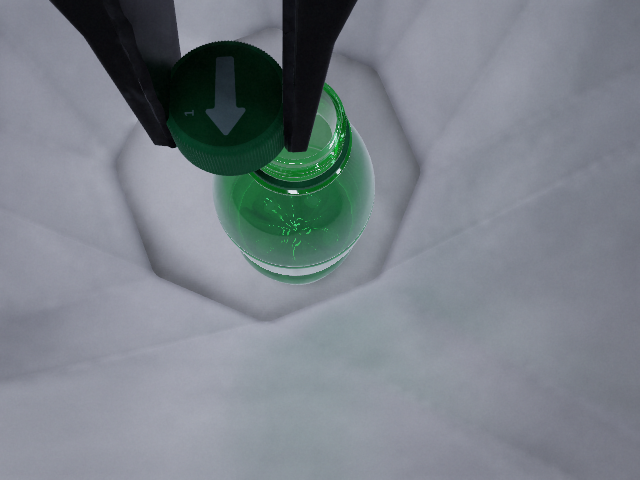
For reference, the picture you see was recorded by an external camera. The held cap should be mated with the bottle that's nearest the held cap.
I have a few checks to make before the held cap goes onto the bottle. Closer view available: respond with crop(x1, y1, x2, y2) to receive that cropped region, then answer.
crop(40, 0, 380, 340)
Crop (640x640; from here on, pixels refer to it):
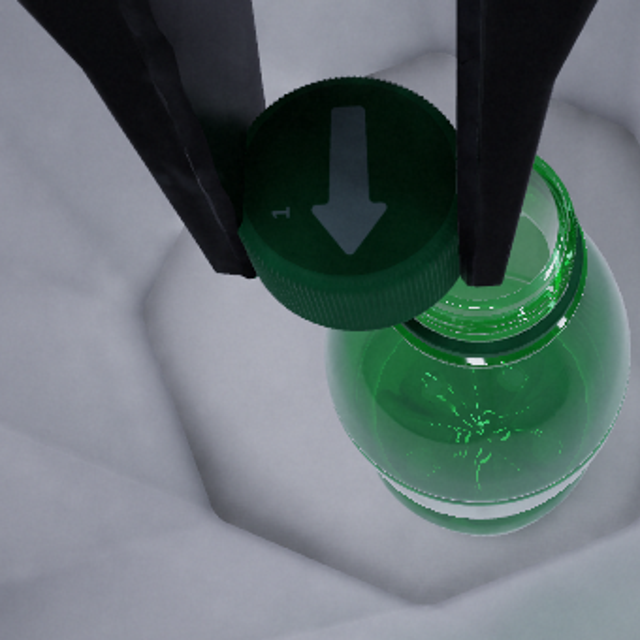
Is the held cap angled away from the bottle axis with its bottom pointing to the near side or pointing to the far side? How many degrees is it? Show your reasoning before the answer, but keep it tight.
If it were straight, the held cap would be seen about 22° from end-on
It's seen about 28° from end-on
Its back end leans 28 - 22 = 6° to the far side, so its bottom points to the near side
Answer: near side, 6 deg
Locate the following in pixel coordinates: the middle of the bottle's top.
[478, 222]
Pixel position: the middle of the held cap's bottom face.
[361, 226]
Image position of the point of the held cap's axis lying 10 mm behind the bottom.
[351, 188]
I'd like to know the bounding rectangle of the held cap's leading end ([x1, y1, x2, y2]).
[247, 125, 474, 332]
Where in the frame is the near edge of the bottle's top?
[492, 310]
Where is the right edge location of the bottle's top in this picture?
[569, 210]
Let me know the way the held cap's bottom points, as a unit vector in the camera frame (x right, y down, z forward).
[-0.02, 0.27, 0.96]
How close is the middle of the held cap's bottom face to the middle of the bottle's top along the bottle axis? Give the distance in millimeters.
3.9 mm
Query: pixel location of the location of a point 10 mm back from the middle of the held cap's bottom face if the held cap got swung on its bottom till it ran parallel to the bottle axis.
[352, 196]
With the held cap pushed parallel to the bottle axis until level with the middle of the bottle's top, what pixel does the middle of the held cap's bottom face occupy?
[364, 236]
